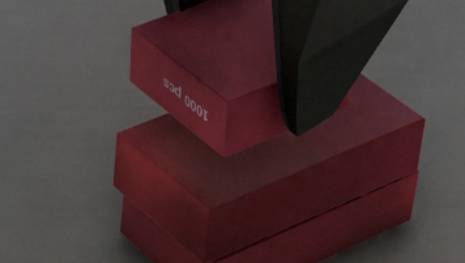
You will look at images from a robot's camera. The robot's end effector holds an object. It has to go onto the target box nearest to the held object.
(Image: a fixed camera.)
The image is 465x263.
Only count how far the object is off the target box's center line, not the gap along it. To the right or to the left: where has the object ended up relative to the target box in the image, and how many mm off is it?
To the left, 9.3 mm
